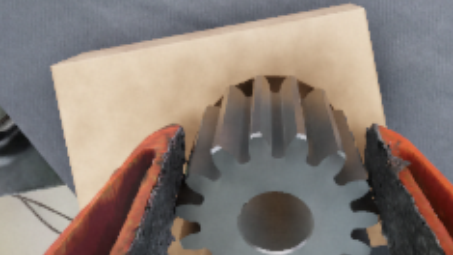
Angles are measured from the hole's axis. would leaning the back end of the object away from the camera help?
no

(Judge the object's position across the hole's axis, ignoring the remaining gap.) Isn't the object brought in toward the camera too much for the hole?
Yes

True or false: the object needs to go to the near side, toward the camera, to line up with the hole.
False
